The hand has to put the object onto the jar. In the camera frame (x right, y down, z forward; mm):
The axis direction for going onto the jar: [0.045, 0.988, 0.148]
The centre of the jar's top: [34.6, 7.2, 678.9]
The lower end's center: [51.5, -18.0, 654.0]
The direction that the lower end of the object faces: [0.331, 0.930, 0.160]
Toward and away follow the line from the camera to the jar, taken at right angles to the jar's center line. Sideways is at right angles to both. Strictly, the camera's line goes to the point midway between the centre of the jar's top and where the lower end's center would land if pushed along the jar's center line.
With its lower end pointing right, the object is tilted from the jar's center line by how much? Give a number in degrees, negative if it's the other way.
16.6
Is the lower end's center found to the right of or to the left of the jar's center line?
right
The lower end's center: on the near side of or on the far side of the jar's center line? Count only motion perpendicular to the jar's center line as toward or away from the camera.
near side
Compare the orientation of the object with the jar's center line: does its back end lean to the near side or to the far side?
near side
